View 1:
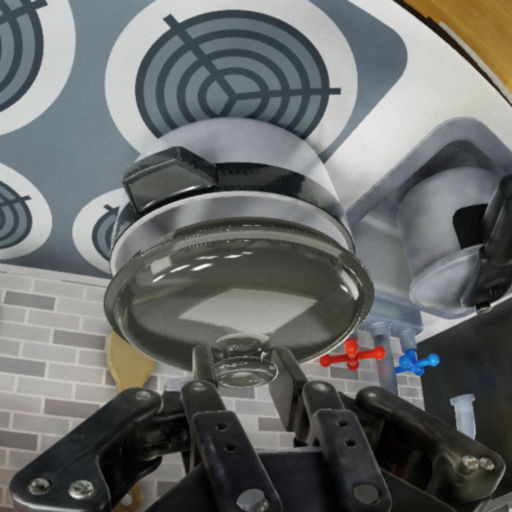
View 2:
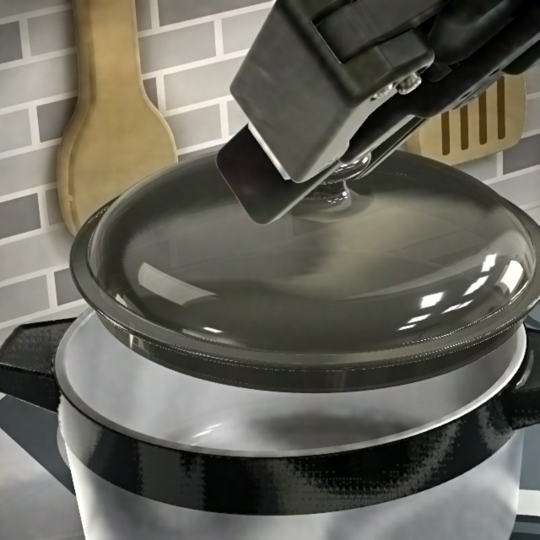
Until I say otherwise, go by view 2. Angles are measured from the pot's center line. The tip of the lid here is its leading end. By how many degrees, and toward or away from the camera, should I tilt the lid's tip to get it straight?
2.6 degrees, toward the camera.

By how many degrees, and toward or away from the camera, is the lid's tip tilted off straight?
2.6 degrees, away from the camera.

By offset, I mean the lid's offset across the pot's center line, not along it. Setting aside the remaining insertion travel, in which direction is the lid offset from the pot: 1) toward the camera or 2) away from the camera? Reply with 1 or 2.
1

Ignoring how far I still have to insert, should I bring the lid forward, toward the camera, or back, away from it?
I should bring it back.

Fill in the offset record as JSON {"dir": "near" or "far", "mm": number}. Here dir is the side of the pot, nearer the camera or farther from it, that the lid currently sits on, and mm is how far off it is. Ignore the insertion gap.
{"dir": "near", "mm": 5.9}

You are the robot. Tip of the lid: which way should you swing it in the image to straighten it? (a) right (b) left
a

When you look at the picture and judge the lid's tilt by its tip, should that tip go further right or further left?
The tip should go further right.

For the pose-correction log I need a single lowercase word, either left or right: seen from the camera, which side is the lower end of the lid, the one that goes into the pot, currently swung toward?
left

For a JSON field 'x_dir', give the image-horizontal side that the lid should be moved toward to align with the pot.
left

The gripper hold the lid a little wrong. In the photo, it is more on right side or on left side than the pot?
Right side

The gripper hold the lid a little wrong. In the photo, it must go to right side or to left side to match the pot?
Left side
